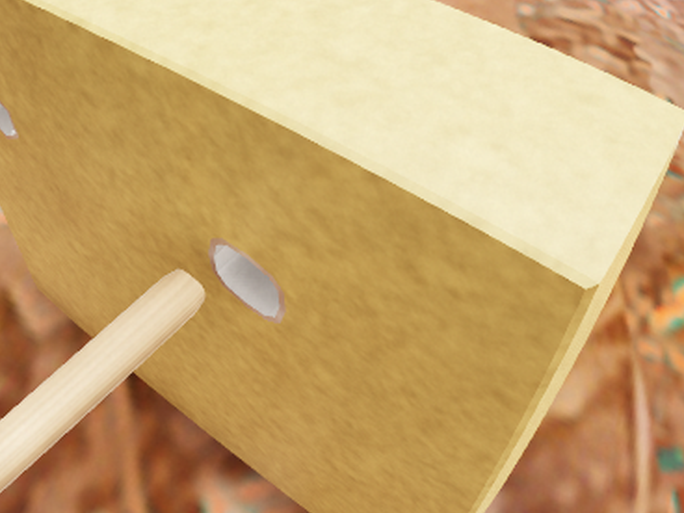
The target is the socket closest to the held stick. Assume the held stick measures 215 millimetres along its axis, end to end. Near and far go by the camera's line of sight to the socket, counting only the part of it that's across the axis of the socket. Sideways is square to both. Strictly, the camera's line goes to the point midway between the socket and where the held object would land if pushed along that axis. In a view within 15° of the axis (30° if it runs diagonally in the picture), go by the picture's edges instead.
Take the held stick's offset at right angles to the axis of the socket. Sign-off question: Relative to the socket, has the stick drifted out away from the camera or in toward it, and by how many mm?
Out away from the camera, 3.1 mm
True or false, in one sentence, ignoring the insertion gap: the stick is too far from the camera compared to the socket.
True, it is too far from the camera.
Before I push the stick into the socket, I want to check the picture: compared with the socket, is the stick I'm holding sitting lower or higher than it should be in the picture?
higher
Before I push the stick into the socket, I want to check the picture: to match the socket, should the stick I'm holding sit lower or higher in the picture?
lower
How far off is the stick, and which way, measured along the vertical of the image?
3.9 mm toward the top
